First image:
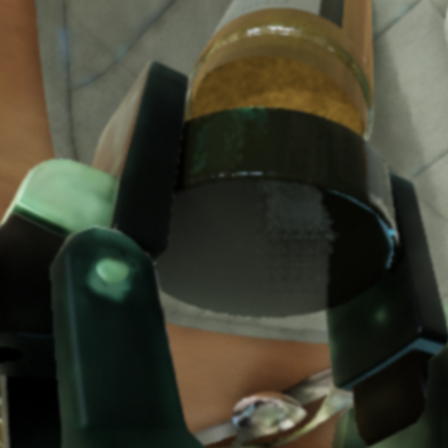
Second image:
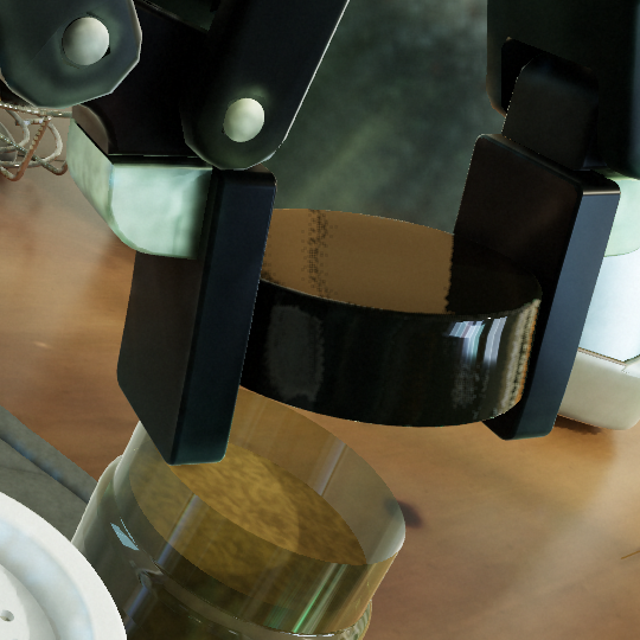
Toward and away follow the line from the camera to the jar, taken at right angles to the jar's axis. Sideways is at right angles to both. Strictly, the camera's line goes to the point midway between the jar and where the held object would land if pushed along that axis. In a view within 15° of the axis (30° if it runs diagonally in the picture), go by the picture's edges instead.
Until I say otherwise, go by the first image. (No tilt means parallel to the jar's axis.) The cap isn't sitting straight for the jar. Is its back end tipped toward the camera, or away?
Away
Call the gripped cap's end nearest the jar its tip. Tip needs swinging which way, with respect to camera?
Away from the camera.
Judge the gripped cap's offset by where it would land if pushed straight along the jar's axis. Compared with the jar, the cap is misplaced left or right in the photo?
Right
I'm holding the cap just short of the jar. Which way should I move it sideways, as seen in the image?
Left.
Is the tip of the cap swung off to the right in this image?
No.
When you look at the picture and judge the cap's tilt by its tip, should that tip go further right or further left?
The tip should go further right.
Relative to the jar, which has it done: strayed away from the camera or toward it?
toward
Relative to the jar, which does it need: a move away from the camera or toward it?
away
